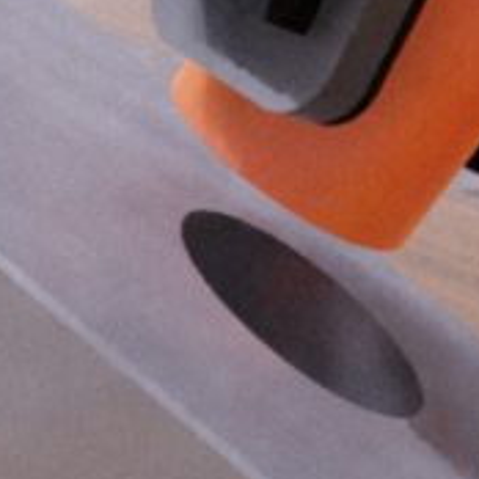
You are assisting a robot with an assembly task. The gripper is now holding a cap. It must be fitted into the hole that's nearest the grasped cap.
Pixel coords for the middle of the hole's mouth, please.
x=304, y=309
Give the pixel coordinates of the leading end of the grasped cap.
x=289, y=160
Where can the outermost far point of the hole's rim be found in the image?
x=326, y=273
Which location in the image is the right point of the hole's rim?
x=423, y=405
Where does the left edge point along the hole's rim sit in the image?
x=186, y=214
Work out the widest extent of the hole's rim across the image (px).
304 px
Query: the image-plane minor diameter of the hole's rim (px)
94 px
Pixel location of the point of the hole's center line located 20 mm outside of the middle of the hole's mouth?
x=441, y=144
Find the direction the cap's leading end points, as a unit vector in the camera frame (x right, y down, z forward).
[-0.54, 0.76, 0.37]
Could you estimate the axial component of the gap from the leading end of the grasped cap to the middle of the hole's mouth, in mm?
8.7 mm
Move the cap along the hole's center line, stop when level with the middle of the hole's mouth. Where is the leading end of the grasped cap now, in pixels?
x=235, y=228
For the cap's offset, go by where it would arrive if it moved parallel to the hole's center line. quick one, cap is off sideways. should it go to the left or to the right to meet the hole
to the right
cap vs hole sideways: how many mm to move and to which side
10.0 mm, right
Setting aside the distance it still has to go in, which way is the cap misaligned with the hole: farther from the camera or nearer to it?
Farther
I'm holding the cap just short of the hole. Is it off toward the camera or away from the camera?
It's off away from the camera.
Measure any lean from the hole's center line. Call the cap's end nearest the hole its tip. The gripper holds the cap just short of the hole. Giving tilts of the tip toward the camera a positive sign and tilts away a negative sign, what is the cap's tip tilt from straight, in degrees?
-3°
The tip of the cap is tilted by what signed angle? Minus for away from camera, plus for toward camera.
-3°
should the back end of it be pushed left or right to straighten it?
right
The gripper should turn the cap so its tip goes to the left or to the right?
So the tip goes to the left.
